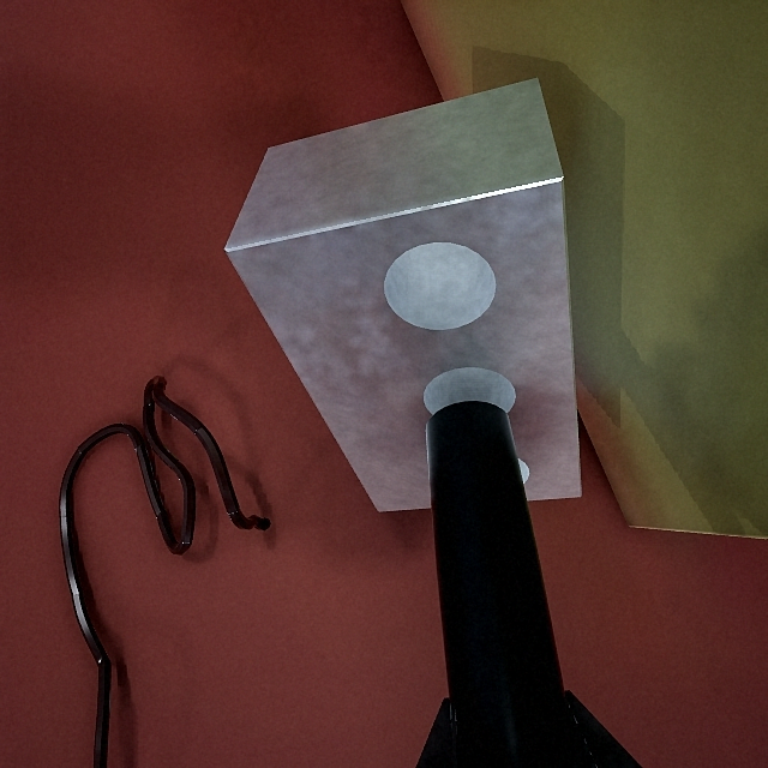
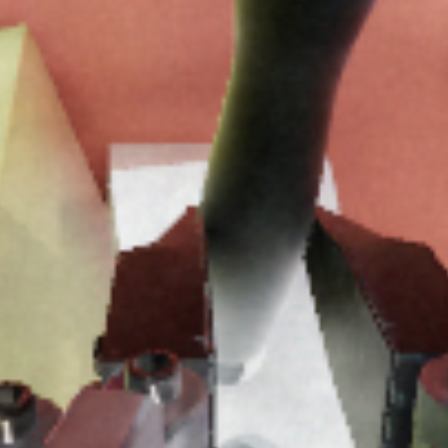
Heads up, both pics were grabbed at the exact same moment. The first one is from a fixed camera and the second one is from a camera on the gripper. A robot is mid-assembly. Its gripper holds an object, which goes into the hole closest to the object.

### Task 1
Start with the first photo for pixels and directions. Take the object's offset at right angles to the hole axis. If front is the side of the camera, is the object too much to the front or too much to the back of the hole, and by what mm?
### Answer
Too much to the back, 3 mm.

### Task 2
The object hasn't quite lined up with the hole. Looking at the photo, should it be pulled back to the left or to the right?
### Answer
It should be pulled back to the right.

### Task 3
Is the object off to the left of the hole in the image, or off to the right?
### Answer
It's off to the left.

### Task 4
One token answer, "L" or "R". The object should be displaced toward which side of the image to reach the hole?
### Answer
R

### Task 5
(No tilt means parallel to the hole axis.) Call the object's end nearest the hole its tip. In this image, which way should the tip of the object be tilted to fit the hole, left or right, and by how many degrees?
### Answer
Right, 6 degrees

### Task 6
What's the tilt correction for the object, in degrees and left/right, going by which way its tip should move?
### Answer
6° right

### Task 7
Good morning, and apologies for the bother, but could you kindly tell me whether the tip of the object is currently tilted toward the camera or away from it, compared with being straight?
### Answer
Toward
